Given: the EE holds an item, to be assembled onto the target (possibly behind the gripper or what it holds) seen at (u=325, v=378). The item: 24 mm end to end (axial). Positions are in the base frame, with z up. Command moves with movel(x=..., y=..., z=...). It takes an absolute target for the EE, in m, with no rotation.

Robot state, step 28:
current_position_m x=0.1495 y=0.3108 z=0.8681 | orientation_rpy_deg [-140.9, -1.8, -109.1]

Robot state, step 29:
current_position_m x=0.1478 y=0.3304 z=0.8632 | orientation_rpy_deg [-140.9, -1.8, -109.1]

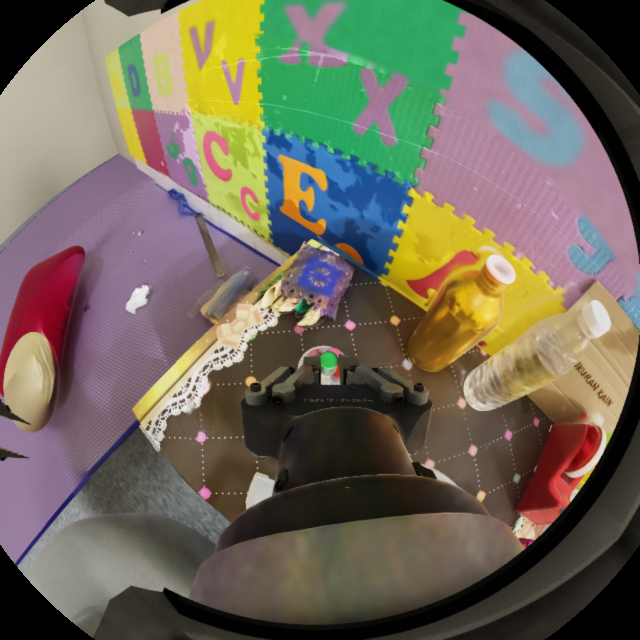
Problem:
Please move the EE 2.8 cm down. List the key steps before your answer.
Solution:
Now at x=0.1478 y=0.3304 z=0.8632
Move by x=0.0000 y=0.0000 z=-0.0280
x: 0.1478 + 0.0000 = 0.1478
y: 0.3304 + 0.0000 = 0.3304
z: 0.8632 - 0.0280 = 0.8352
=> movel(x=0.1478, y=0.3304, z=0.8352)
